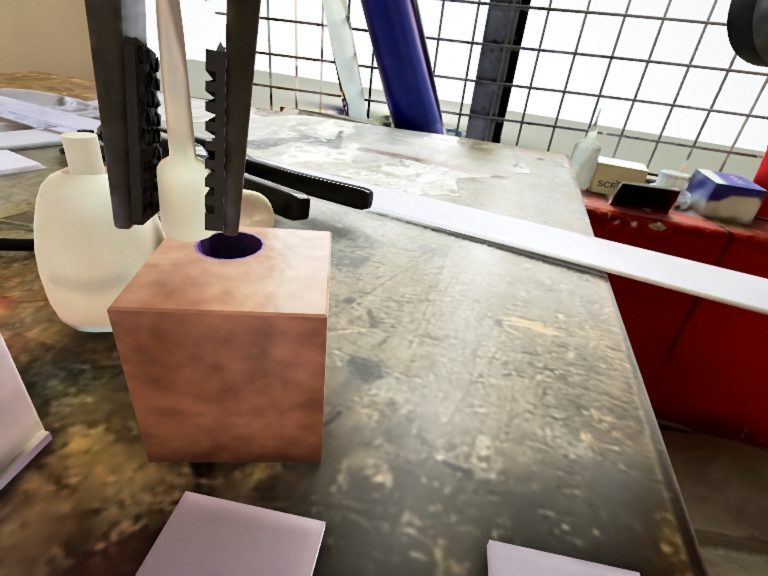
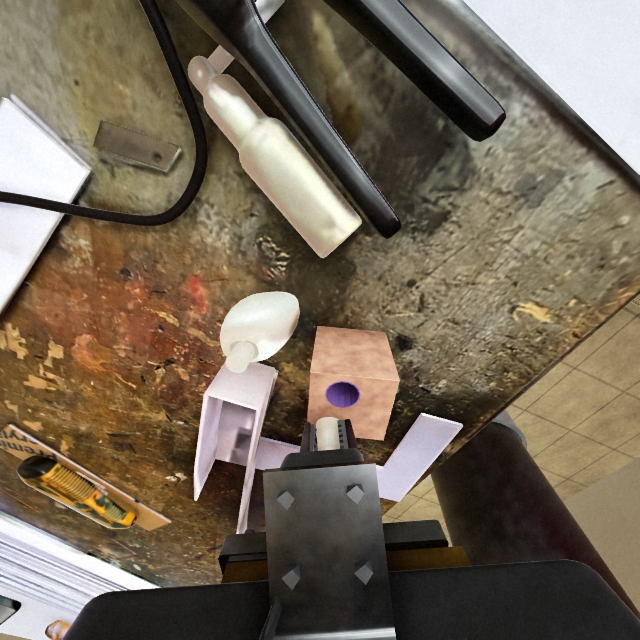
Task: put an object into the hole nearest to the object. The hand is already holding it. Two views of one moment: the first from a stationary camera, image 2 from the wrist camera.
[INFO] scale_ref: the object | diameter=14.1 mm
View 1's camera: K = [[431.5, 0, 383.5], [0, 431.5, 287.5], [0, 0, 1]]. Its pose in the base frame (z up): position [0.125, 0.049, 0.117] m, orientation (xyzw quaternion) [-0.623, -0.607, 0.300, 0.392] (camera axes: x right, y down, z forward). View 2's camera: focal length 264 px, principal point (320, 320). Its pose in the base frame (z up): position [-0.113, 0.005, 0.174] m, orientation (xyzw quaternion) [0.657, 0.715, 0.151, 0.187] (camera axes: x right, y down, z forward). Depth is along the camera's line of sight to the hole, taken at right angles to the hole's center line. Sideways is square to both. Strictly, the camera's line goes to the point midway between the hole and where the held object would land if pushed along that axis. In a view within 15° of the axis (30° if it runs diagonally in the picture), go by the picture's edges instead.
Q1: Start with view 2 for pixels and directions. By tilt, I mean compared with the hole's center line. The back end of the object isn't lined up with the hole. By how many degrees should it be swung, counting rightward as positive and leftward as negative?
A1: -5°
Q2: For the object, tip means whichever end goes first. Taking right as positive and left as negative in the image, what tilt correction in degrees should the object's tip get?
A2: 5°
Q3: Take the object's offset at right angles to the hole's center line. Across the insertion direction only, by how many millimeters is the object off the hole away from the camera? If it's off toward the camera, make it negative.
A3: +11 mm
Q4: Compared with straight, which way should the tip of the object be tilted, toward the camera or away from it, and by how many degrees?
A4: Away from the camera, 14°
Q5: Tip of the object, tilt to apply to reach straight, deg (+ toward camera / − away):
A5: -14°
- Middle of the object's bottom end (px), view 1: (190, 224)
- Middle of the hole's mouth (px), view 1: (230, 244)
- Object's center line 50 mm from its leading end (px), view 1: (170, 20)
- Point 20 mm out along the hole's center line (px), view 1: (225, 182)
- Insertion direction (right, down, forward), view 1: [-0.10, 0.85, 0.51]
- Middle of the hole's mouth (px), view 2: (342, 394)
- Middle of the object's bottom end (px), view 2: (328, 423)
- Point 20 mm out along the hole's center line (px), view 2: (342, 421)
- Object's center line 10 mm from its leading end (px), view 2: (329, 440)
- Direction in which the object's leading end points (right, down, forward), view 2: [-0.03, -0.66, 0.75]
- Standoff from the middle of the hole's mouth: 11 mm
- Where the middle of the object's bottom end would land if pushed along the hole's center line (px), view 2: (328, 408)
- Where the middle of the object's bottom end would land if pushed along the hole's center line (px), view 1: (195, 261)
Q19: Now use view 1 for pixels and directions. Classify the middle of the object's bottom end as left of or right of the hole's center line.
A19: Left
